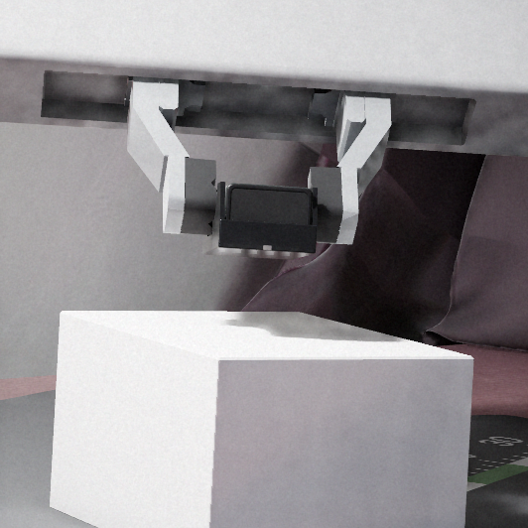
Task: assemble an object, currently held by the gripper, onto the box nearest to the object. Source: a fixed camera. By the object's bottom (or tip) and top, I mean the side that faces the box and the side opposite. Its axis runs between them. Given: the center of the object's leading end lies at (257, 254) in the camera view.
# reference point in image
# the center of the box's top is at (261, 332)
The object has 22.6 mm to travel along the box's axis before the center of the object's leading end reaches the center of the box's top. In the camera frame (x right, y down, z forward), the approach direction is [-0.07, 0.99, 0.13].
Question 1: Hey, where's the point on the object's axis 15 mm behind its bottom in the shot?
(260, 204)
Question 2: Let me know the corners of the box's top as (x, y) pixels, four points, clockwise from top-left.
(58, 309), (300, 311), (476, 357), (217, 357)
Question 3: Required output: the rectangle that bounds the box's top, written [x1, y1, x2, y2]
[58, 309, 476, 357]
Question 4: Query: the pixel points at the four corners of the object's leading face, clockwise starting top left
(202, 254), (218, 247), (315, 253), (293, 260)
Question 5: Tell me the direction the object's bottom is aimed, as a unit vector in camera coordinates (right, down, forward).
[-0.05, 1.00, 0.00]
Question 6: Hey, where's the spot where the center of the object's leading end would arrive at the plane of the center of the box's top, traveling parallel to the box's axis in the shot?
(252, 328)
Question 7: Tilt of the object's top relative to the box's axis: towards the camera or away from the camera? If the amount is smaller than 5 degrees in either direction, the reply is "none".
Away
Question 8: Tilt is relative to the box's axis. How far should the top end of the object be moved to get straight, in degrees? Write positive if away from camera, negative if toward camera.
-8°
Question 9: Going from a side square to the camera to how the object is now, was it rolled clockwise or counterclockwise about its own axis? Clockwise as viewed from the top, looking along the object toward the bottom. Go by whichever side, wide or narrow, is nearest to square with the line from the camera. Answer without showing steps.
Counterclockwise
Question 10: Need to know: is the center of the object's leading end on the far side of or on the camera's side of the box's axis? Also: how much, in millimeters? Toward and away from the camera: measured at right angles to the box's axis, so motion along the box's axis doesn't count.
Can't tell exactly from this view: somewhere between 9.0 mm to the far side and 20.0 mm to the far side. I'd look again from closer, or from another side.
